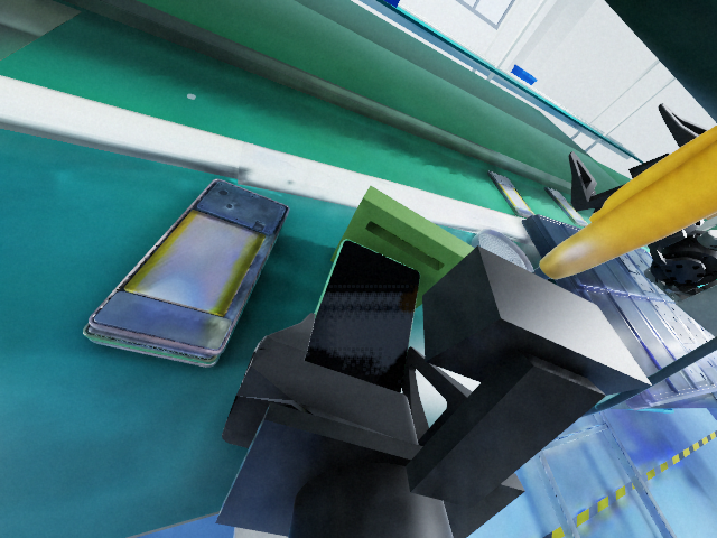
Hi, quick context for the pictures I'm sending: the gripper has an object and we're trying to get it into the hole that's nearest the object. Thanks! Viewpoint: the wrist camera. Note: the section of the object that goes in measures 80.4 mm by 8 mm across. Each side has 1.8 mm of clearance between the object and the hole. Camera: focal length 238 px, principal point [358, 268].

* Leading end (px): [382, 256]
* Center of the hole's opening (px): [405, 246]
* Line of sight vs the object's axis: 58 degrees
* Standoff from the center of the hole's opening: 19.2 mm
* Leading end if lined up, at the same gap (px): [401, 260]
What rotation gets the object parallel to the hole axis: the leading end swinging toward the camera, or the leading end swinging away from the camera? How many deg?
Away, 14 degrees
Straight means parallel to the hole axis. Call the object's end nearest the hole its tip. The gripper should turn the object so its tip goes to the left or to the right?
So the tip goes to the right.
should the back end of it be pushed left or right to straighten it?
left
